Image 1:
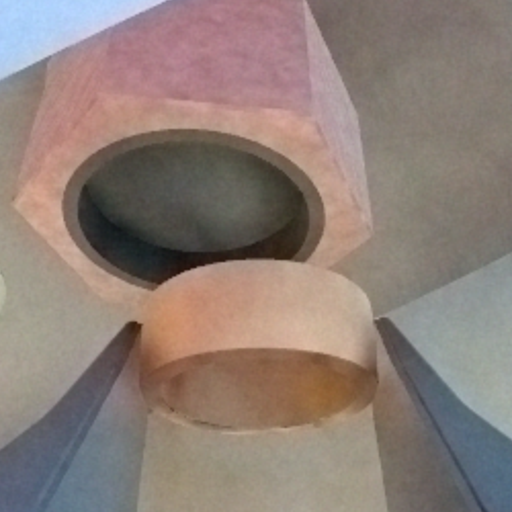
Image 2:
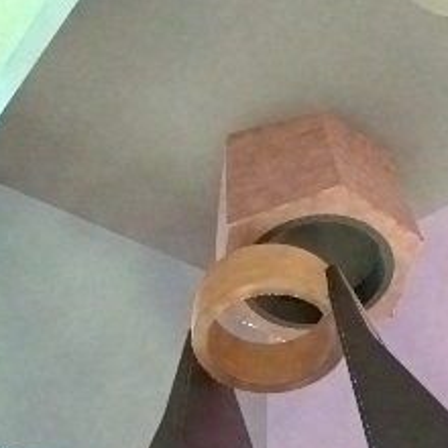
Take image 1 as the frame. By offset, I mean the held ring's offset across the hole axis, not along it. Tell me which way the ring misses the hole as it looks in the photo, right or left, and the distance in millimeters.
Right, 12 millimeters
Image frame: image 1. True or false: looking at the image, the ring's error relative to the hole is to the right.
True
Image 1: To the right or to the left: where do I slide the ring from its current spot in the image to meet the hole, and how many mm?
To the left, 12 mm
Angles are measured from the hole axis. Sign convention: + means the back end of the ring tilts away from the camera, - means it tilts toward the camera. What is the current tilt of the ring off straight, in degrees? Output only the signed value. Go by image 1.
+5
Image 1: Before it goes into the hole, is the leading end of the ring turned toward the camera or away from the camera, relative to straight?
toward
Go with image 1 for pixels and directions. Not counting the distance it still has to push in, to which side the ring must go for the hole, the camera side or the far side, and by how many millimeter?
To the camera side, 10 mm.
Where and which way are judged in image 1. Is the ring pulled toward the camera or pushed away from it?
pushed
